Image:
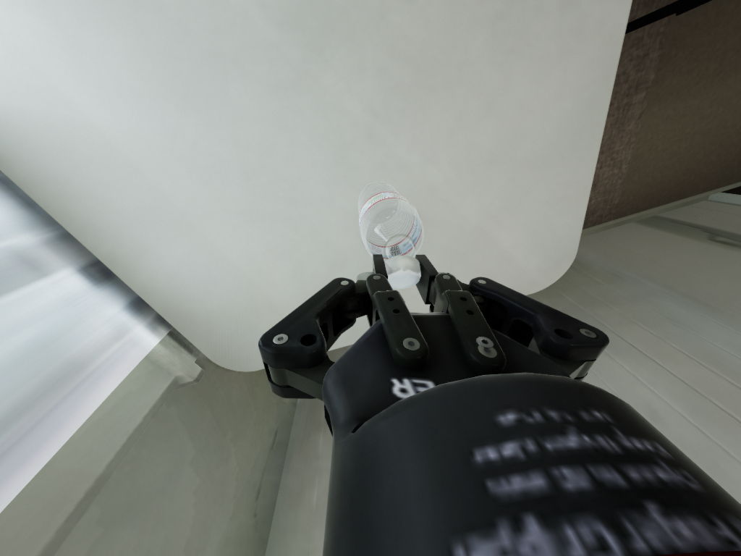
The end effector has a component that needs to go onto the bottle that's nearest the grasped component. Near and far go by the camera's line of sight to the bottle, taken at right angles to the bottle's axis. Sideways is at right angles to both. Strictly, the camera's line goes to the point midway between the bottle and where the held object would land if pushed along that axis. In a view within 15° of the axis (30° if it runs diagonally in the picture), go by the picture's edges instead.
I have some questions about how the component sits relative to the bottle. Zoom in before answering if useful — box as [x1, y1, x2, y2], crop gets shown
[350, 220, 450, 320]
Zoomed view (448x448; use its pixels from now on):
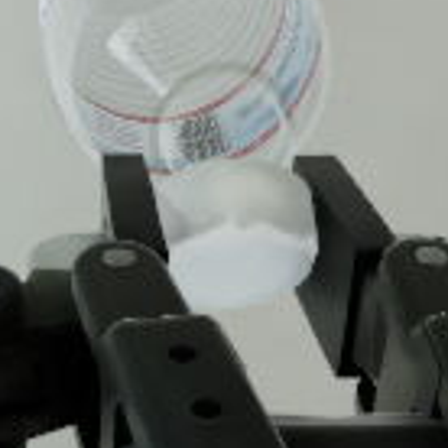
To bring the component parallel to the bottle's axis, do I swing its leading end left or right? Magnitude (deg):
left, 12°
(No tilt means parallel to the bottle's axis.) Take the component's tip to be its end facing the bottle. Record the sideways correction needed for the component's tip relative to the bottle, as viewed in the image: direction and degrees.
Left, 12°
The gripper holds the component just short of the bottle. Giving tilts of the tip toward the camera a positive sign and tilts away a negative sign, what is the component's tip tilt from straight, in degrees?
+24°
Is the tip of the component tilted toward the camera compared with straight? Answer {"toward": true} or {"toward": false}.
{"toward": true}
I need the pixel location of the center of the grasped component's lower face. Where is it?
(223, 210)
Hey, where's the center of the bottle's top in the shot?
(232, 156)
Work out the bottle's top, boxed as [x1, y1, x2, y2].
[170, 97, 293, 211]
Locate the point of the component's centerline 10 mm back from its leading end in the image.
(230, 261)
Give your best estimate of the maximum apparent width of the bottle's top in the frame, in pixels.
128 px
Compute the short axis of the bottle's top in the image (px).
110 px
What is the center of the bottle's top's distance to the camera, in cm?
17.8 cm
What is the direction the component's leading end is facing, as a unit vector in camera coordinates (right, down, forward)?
[-0.04, -0.84, 0.53]
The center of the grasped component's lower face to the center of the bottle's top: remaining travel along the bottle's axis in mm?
17.0 mm
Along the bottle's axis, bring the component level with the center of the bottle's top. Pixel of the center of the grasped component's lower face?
(205, 164)
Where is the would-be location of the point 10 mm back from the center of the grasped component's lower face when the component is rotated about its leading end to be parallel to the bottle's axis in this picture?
(235, 240)
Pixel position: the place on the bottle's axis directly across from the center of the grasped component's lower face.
(253, 201)
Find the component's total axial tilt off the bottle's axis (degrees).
26°
